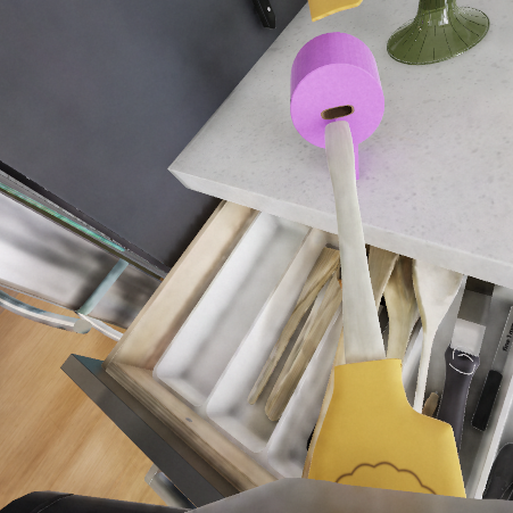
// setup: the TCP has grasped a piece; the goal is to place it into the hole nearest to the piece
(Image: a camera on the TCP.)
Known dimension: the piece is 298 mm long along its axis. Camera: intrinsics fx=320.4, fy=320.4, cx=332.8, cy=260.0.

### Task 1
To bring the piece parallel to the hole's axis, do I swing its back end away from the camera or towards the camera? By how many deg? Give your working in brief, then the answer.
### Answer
Leading end at [336, 123]
50 mm back along its center line: [341, 166]
If it were straight, that would be at [341, 170]
The difference has a component of 3.2 px towards the camera
At about 1.09 px/mm, that's 3.2 / 1.09 = 2.9 mm
Its back end leans asin(2.9 / 50) = 3° that way, so its leading end points away from the camera
=> 3° away
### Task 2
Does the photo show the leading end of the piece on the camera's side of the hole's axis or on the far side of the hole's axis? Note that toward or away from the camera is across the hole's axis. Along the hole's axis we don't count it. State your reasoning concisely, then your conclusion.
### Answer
Leading end at [336, 123], hole at [337, 112]
Gap along the axis ≈ 9.1 mm
Pushed straight in, it lands at [335, 115]
Its miss has a component of 3.2 px away from the camera
Scale that way ≈ 1.15 px/mm
Offset = 3.2 / 1.15 = 2.8 mm
=> far side
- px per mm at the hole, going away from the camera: 1.2
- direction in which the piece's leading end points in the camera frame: [-0.06, -0.83, 0.55]
